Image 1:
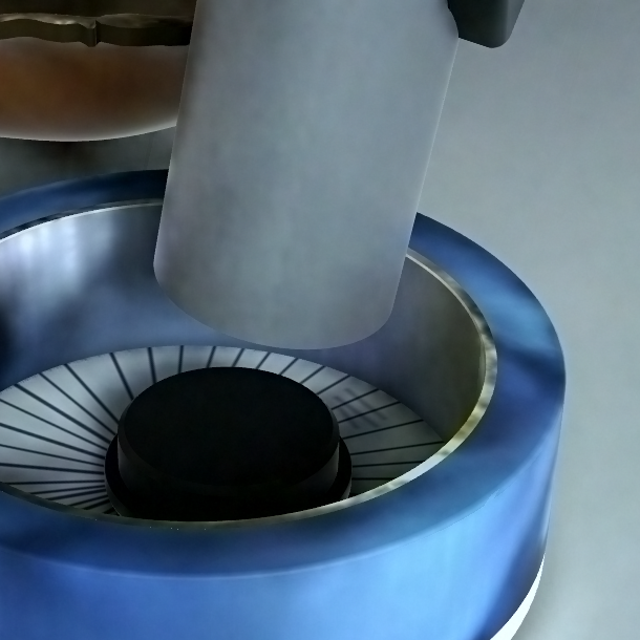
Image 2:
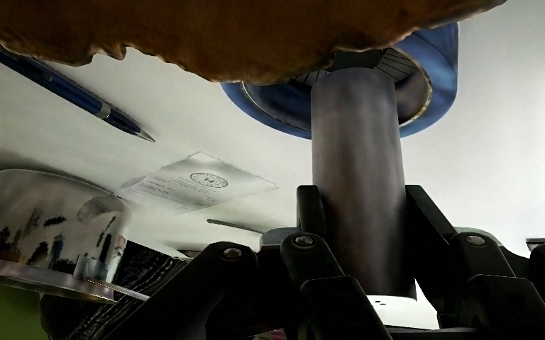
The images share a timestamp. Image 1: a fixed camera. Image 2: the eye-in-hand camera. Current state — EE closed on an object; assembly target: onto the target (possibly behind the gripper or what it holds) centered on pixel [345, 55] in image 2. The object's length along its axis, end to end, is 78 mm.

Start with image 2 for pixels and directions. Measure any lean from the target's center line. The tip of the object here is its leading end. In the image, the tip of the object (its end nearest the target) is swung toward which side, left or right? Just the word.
left

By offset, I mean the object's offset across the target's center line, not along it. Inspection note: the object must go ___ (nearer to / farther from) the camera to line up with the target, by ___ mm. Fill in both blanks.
Farther from, 5 mm

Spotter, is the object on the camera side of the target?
Yes

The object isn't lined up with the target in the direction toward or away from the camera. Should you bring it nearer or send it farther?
Farther

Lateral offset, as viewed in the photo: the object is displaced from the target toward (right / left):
Right
